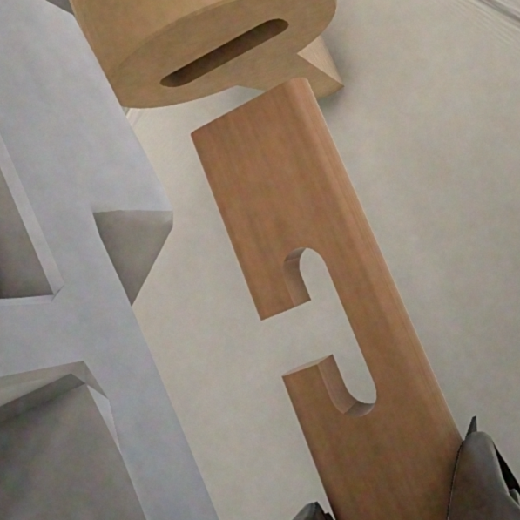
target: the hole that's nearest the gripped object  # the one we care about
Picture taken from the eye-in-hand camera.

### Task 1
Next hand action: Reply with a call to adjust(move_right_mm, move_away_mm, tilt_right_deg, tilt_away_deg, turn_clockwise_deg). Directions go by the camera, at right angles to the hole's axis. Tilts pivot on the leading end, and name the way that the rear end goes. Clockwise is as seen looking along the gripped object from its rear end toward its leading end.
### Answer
adjust(-0.3, -0.4, 1, 1, 4)

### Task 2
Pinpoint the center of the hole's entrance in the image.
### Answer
(223, 54)

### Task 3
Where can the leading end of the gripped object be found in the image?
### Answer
(247, 108)

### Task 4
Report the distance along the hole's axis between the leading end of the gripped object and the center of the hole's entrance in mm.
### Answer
12.7 mm

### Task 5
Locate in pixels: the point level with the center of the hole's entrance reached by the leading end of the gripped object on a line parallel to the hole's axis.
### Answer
(225, 54)
